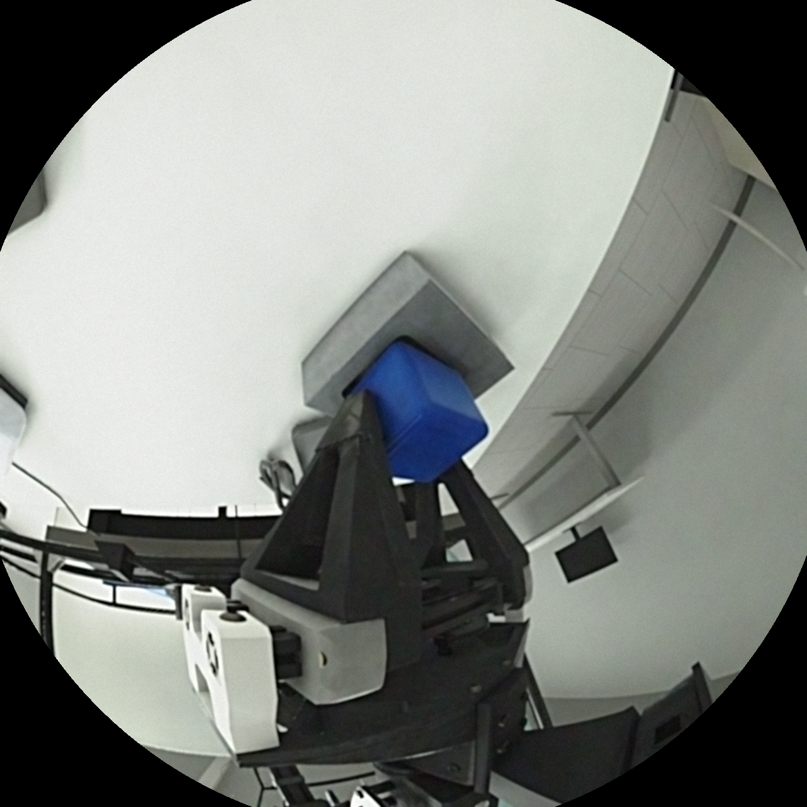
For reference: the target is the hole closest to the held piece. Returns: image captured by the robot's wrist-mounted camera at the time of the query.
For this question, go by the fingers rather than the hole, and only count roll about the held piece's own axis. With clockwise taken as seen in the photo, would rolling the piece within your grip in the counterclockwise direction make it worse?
Yes

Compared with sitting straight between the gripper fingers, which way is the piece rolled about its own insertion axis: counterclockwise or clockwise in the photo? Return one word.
counterclockwise

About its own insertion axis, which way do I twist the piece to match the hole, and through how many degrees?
Clockwise, through 6 degrees.
